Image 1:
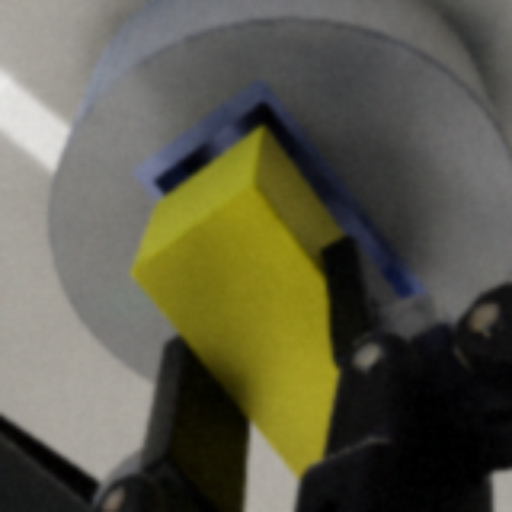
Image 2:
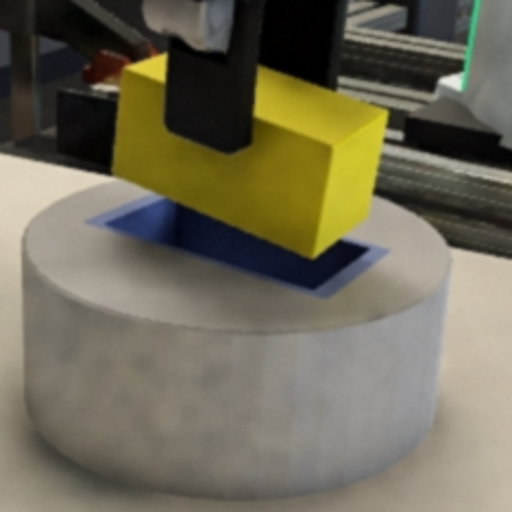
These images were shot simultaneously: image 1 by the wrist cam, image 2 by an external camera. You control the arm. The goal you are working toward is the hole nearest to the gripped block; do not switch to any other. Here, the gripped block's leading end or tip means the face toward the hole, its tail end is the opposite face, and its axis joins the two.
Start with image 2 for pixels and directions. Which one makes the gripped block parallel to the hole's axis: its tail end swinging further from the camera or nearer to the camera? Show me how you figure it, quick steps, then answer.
If it were straight, the gripped block would be seen about 70° from end-on
It's seen about 65° from end-on
Its tail end leans 70 - 65 = 5° nearer to the camera, so its leading end points further from the camera
Answer: Further

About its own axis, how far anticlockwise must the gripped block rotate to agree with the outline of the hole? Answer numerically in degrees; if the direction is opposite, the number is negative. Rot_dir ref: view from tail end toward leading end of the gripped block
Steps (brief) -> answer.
Across its leading end, its midline runs from x=147, y=159 to x=344, y=240
Matched to the hole, that would run from x=147, y=159 to x=345, y=239
So it's rolled about 0°
Answer: 0

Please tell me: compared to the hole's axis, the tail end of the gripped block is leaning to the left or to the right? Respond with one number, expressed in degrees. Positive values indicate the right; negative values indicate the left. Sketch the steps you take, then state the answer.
Leading end at x=241, y=197
10 mm back along its center line: x=245, y=161
If it were straight, that would be at x=243, y=159
The difference has a component of 2.5 px to the right
At about 4.08 px/mm, that's 2.5 / 4.08 = 0.6 mm
Its tail end leans asin(0.6 / 10) = 3° that way, so its leading end points to the left
Answer: 3
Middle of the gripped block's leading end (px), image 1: x=287, y=267
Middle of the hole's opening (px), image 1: x=288, y=238
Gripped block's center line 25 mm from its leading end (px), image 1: x=286, y=334
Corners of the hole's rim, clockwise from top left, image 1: x=147, y=175, x=266, y=101, x=420, y=299, x=307, y=359
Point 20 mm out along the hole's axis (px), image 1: x=289, y=295
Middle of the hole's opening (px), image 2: x=239, y=237
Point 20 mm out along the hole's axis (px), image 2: x=242, y=161
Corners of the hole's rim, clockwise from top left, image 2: x=101, y=223, x=178, y=192, x=377, y=250, x=311, y=290
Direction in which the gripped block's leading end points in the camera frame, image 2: [-0.12, 0.90, 0.43]
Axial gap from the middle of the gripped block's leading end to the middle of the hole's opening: 10.4 mm
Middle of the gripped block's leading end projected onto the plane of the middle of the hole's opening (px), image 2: x=239, y=236
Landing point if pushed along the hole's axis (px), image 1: x=287, y=239

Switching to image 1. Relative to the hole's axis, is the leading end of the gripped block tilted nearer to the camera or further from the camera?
Further

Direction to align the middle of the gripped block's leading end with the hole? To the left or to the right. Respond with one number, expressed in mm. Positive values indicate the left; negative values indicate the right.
-0.2
